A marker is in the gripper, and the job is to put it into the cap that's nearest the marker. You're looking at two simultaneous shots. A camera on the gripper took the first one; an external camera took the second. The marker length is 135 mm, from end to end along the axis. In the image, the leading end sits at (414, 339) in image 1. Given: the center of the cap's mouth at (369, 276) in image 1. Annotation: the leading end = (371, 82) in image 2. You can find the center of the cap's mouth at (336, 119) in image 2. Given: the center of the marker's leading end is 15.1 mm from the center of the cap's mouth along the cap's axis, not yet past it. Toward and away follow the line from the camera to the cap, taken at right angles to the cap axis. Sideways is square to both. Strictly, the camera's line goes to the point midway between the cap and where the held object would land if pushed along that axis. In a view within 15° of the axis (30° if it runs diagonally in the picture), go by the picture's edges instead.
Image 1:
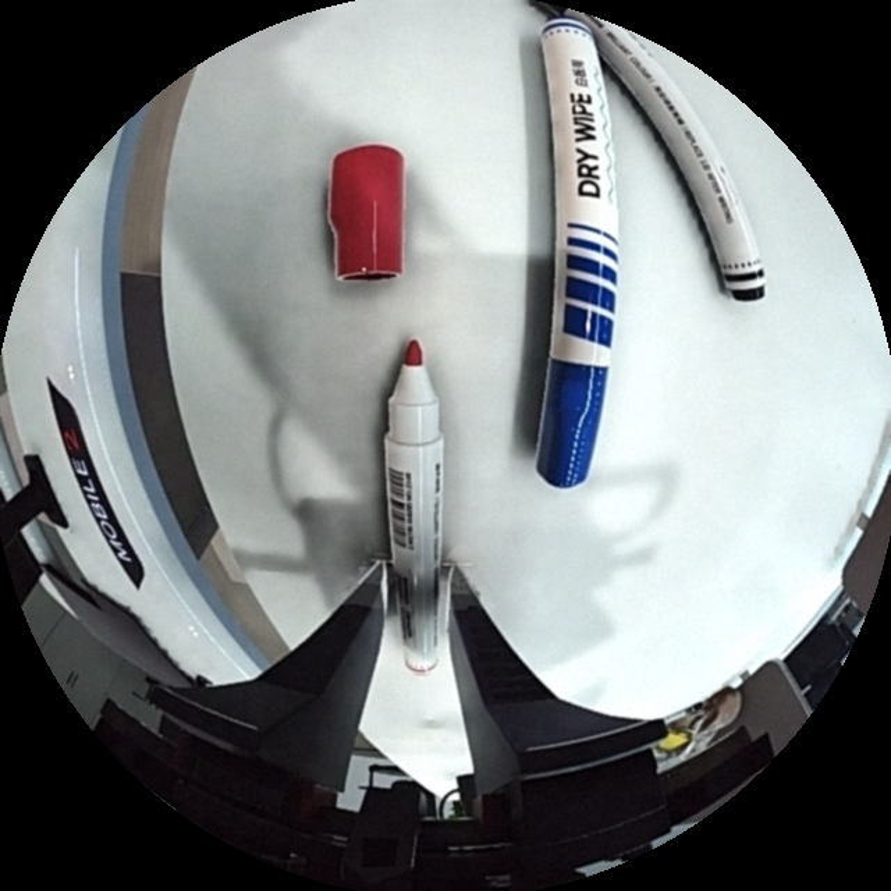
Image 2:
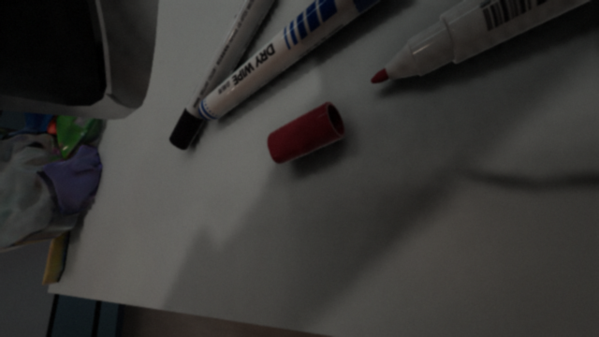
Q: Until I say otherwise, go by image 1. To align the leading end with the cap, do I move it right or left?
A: left

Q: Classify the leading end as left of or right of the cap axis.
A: right

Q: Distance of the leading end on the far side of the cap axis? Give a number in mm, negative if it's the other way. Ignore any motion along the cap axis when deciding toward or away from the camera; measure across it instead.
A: 1.3

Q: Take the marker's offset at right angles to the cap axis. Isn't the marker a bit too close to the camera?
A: No

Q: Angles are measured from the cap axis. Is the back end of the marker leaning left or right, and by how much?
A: Left, 2°

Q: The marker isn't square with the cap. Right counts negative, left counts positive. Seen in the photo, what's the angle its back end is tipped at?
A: 2°

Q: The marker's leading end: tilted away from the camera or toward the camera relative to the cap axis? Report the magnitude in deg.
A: 2° away

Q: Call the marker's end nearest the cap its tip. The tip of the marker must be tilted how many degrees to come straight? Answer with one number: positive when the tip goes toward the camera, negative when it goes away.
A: +2°
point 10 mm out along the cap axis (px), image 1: (370, 320)
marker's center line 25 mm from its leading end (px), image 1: (413, 440)
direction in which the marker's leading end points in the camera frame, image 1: [0.03, -0.93, -0.37]
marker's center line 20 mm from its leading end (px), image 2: (434, 47)
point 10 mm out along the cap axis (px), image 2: (361, 107)
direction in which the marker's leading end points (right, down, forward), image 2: [-0.76, 0.27, 0.58]
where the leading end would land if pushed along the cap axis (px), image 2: (334, 101)
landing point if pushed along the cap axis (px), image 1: (413, 275)
